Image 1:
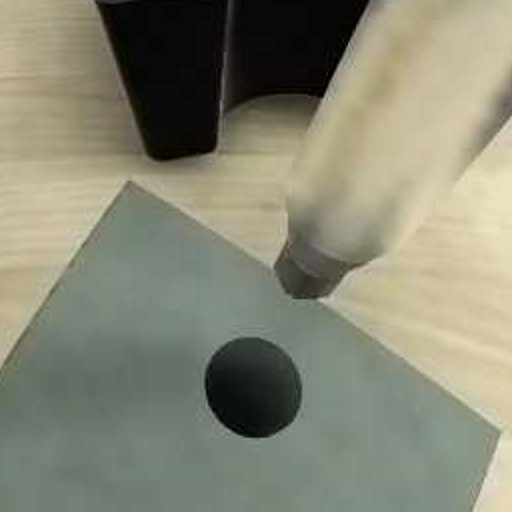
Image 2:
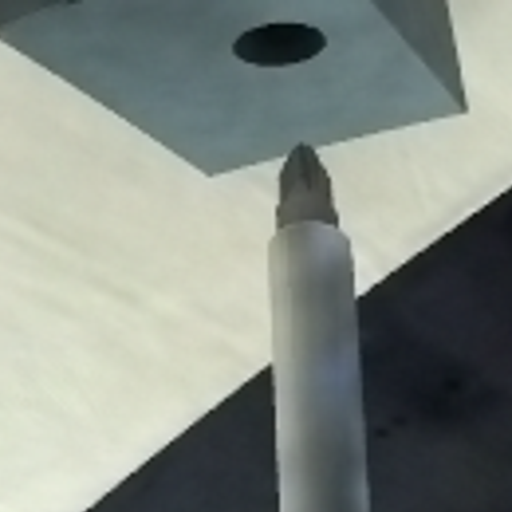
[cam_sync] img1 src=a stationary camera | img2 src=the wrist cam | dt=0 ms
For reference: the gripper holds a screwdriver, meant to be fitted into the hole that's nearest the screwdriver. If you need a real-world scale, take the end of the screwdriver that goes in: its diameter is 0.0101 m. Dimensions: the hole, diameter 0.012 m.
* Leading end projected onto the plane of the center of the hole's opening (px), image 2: [283, 24]
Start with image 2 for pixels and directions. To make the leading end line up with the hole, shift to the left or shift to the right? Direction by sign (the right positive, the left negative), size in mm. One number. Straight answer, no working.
-0.9
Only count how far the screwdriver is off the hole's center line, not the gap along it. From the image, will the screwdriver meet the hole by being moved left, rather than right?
Yes
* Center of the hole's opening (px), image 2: [279, 44]
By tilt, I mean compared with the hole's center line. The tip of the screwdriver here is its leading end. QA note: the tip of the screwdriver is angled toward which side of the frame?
Right
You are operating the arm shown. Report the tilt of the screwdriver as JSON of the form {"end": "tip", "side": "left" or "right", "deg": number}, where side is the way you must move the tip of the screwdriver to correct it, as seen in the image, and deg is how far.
{"end": "tip", "side": "left", "deg": 3}
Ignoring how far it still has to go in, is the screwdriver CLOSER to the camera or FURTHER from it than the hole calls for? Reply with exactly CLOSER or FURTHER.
CLOSER
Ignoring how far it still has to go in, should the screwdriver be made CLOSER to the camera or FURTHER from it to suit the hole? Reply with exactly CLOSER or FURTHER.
FURTHER
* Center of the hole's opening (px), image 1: [254, 387]
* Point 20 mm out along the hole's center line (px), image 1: [331, 336]
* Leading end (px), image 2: [302, 148]
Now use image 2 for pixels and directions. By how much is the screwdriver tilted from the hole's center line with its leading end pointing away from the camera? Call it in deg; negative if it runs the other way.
+8
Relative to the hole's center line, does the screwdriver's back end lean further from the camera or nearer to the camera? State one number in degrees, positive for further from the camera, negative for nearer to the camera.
-8
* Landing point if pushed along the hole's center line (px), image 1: [230, 344]
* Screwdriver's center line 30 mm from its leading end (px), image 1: [433, 71]
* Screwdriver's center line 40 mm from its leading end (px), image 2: [321, 432]
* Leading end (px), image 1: [295, 287]
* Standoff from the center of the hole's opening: 19.0 mm
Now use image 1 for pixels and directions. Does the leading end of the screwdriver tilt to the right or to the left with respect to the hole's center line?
Right
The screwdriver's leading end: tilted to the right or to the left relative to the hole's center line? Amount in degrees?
Right, 8°
